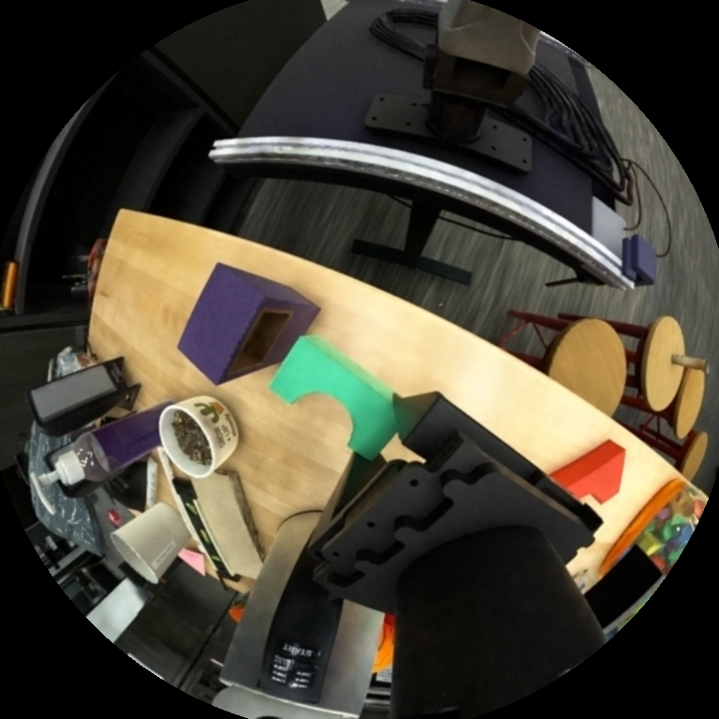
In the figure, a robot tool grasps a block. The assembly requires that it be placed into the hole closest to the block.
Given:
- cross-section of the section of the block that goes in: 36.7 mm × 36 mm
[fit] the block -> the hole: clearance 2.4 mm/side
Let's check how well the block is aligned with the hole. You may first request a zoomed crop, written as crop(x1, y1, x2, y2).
crop(160, 240, 400, 480)
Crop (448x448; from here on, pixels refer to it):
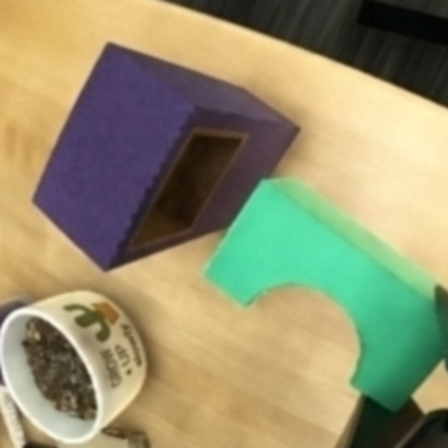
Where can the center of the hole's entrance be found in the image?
(191,188)
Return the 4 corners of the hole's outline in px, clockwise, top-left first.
(193,134), (244,138), (190,228), (131,246)
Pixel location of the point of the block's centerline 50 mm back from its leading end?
(370,310)
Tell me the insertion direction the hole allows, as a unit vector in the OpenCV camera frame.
[-0.81, -0.59, 0.01]
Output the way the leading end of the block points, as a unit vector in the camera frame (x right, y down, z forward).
[-0.81, -0.59, 0.02]
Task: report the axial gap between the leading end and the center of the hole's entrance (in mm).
23 mm
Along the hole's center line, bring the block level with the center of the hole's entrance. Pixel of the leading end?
(199,182)
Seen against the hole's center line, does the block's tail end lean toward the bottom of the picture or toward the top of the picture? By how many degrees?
0 degrees
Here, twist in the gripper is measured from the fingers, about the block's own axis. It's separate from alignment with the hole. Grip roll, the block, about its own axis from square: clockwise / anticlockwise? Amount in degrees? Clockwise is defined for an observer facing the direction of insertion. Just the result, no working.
Clockwise, 1 degree
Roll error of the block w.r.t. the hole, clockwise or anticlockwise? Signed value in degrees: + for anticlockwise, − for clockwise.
-1
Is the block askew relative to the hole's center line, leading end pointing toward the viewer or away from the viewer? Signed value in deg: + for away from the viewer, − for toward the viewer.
0
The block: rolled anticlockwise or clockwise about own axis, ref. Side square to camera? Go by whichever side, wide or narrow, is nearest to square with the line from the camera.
Anticlockwise
